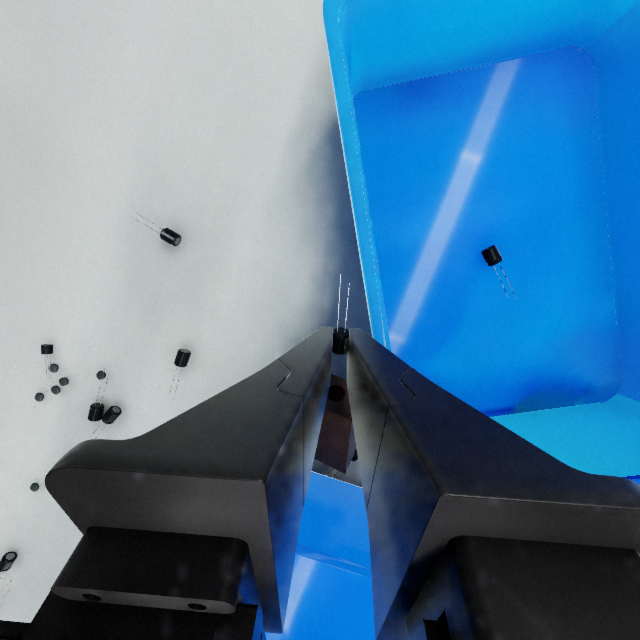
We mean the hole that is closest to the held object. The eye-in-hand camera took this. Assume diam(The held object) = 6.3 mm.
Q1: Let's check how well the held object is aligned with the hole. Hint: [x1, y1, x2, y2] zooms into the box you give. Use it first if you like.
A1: [250, 290, 410, 450]
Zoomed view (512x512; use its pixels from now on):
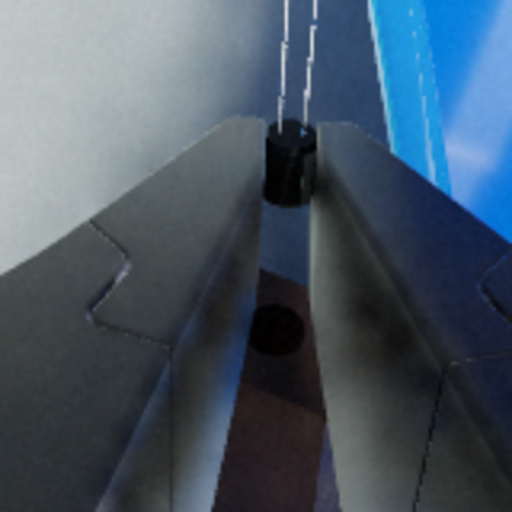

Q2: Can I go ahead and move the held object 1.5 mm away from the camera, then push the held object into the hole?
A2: Not yet. That move goes the wrong way. Tilt the held object's rear end 7° toward the camera, pivoting on its leading end. Shift the held object 1.5 mm toward the camera. Then slide it straight in.

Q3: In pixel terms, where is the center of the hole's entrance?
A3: (274, 330)

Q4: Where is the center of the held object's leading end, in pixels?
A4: (286, 193)

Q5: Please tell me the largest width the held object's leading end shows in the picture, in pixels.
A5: 59 px

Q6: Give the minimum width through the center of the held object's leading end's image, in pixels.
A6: 36 px

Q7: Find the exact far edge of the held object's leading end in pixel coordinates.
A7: (288, 175)

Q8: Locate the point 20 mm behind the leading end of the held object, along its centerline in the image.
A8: (299, 31)

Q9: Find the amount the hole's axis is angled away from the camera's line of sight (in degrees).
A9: 38°

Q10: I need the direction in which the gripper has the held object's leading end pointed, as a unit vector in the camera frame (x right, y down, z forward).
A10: [-0.03, 0.84, 0.54]

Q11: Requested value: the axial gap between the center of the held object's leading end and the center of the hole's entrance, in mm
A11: 21.8 mm

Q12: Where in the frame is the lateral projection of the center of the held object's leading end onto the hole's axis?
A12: (283, 203)

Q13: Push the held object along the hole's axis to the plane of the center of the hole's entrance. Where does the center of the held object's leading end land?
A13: (278, 320)

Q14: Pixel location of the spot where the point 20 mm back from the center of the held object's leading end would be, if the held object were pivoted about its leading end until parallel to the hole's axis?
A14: (297, 45)
